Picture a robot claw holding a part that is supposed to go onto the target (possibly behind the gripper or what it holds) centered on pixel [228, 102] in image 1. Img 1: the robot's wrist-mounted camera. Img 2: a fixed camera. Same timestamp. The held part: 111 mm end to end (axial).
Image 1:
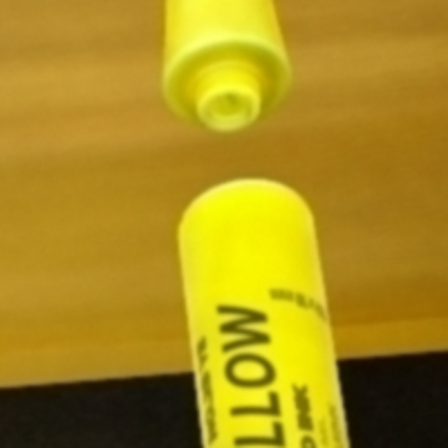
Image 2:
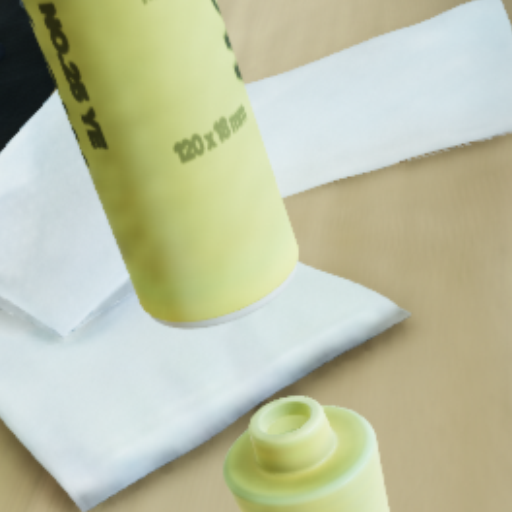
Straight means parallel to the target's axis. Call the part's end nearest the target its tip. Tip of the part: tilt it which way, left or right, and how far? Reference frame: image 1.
2° to the right
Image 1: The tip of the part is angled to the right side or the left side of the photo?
It is angled to the left side.
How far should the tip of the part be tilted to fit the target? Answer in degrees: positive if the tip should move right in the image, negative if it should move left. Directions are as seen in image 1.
+2°
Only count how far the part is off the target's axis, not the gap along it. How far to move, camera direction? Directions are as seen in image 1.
1.6 mm toward the camera.
